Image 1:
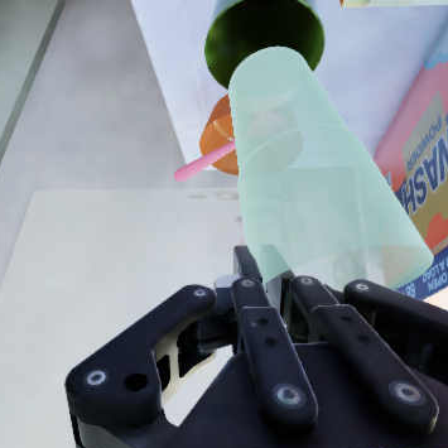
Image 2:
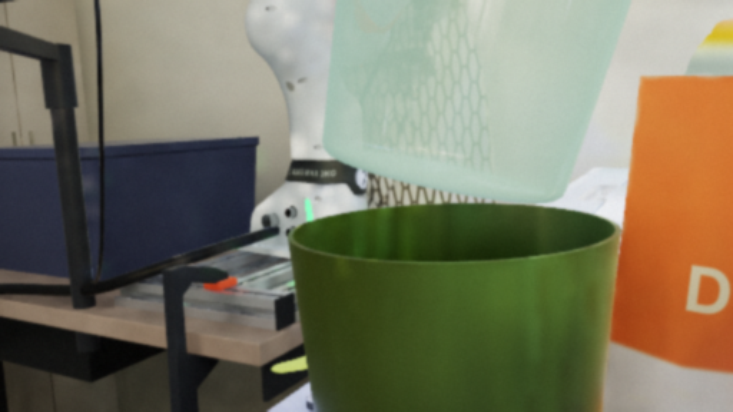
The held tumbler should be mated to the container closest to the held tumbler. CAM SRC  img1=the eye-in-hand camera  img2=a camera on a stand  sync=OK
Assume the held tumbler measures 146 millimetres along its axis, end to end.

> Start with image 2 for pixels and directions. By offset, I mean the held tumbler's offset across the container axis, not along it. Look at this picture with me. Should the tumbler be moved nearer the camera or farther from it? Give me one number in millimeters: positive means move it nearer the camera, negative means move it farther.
-12.4 mm
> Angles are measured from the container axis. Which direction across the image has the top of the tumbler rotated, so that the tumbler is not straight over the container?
Right
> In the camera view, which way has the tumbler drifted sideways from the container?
To the left
